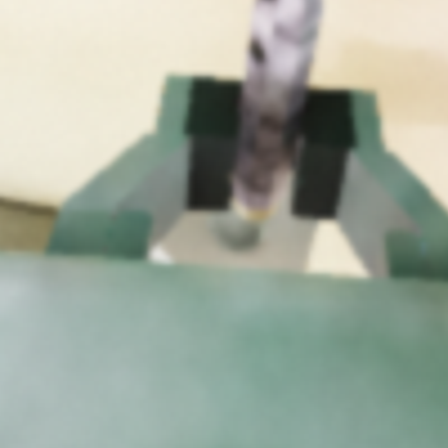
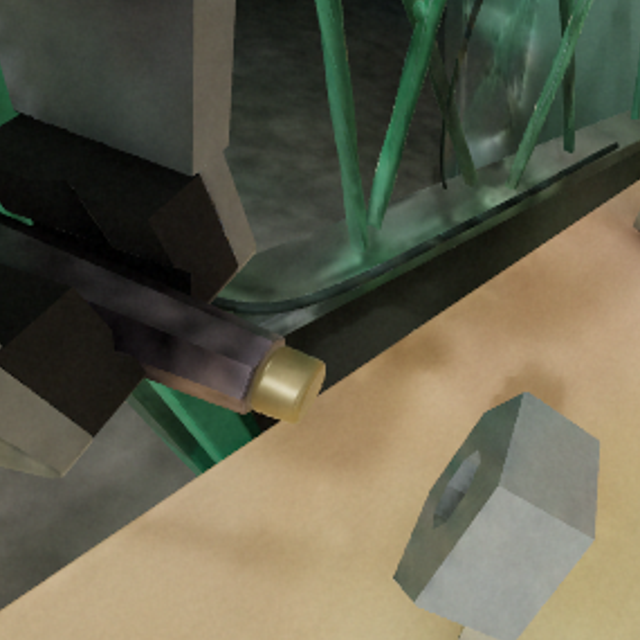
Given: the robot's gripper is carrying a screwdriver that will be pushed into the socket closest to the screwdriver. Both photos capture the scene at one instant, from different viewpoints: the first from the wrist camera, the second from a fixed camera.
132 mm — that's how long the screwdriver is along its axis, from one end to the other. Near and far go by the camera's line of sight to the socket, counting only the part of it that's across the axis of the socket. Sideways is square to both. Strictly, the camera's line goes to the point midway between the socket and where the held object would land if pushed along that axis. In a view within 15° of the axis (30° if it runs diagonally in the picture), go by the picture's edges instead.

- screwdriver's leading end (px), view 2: [312, 394]
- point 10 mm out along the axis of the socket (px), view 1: [246, 201]
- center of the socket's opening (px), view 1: [238, 218]
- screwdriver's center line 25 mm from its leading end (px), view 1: [266, 131]
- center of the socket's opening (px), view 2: [455, 488]
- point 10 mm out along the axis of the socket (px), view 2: [404, 461]
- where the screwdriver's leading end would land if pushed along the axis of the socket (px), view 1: [234, 247]
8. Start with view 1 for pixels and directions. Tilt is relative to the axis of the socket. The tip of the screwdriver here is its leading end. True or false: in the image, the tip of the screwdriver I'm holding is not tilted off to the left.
True
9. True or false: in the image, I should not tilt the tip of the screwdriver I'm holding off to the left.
False
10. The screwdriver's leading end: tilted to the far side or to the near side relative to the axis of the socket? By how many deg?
3.0° to the near side
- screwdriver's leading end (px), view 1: [255, 199]
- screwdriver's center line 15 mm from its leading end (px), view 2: [191, 345]
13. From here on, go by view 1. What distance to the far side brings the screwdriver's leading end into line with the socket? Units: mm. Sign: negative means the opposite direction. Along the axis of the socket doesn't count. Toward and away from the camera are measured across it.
6.5
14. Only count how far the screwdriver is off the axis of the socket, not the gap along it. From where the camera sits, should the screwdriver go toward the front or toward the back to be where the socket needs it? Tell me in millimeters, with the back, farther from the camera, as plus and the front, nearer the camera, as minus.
+6.5 mm
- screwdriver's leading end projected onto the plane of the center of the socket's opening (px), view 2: [470, 481]
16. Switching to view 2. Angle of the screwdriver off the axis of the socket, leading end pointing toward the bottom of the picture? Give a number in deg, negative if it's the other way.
-7.7
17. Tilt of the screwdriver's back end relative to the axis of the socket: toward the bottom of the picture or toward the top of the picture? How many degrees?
7.7° down
